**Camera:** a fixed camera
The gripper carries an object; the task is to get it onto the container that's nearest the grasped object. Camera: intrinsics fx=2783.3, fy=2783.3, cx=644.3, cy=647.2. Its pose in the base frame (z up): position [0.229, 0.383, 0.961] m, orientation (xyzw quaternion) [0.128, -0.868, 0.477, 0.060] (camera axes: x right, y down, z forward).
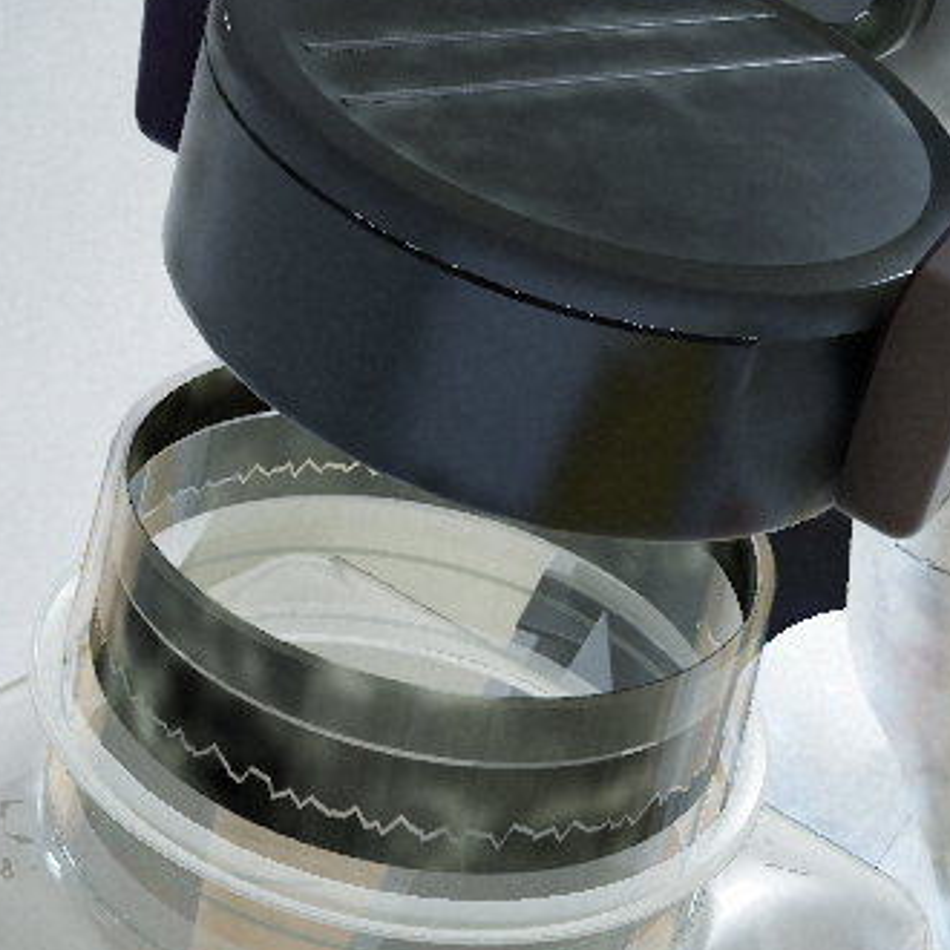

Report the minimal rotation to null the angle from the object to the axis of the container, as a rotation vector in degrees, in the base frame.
[2, 4, 0]
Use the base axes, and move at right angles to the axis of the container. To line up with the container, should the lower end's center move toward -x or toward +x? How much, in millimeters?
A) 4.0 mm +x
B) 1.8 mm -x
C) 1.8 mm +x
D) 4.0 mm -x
C
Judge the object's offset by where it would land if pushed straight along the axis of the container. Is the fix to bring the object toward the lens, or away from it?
Toward the lens, 10.2 mm.
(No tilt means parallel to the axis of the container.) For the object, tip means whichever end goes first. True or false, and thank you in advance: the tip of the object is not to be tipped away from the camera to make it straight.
True
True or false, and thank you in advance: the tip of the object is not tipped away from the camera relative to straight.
False
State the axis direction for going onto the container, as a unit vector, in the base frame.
[0.00, 0.00, -1.00]
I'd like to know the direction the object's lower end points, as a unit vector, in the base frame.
[0.07, -0.04, -1.00]
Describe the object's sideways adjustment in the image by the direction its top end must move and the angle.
Left, 4°
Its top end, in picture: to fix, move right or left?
left
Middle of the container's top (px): x=449, y=506
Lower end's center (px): x=535, y=315
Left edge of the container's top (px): x=111, y=428
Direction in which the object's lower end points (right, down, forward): [-0.29, 0.77, 0.57]
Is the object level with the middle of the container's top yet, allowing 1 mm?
No
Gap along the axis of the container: 11.3 mm
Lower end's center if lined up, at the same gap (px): x=479, y=370
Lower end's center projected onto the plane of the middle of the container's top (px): x=504, y=448
